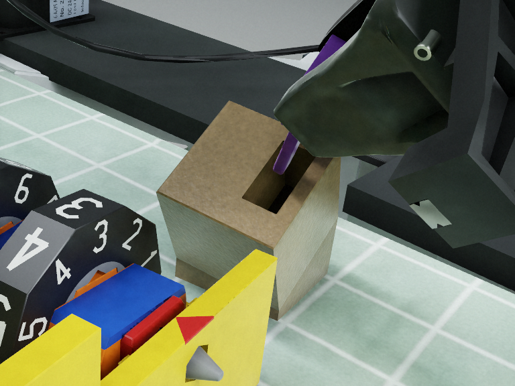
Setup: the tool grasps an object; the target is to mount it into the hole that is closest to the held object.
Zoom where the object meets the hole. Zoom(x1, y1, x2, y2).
zoom(190, 50, 390, 250)
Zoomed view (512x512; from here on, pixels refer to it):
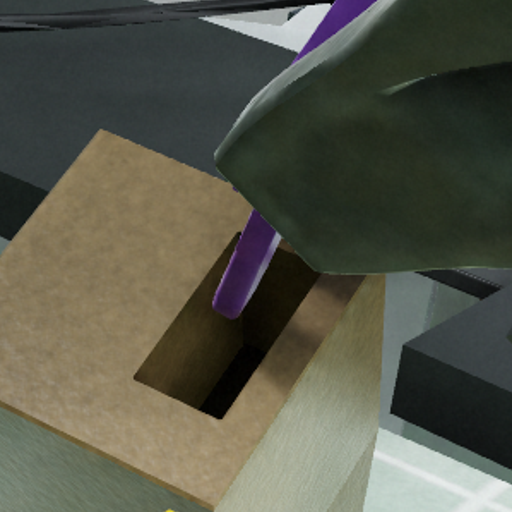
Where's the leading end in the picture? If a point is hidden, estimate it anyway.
(258, 259)
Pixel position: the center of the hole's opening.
(230, 322)
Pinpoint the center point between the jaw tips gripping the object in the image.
(357, 136)
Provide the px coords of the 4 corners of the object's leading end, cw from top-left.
(283, 195), (307, 209), (232, 326), (207, 311)
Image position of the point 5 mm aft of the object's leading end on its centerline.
(267, 239)
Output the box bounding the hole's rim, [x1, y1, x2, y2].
[131, 230, 325, 421]
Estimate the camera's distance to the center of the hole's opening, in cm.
26.3 cm
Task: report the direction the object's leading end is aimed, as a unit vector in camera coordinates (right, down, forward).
[-0.22, 0.49, 0.84]
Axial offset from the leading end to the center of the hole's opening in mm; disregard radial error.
3.3 mm
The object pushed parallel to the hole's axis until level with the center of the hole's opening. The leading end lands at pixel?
(259, 273)
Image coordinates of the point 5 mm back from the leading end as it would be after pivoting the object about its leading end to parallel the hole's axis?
(257, 237)
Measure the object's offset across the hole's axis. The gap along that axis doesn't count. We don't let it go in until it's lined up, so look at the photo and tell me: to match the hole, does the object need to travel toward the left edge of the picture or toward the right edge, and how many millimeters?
Toward the left edge, 4.4 mm
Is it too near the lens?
No
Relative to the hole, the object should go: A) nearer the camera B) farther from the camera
A
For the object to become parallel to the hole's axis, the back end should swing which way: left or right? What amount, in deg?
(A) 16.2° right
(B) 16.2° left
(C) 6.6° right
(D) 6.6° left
B
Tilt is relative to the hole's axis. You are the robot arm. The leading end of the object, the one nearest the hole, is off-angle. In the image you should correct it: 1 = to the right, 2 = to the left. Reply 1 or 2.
1
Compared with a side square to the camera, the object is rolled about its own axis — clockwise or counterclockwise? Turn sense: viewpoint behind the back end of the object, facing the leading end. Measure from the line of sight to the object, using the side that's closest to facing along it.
clockwise
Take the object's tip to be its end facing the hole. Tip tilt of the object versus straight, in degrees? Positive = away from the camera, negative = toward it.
+4.2°
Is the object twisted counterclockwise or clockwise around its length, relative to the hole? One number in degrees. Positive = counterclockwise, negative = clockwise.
3.1
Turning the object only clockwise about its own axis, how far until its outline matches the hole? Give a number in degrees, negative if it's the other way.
3.1
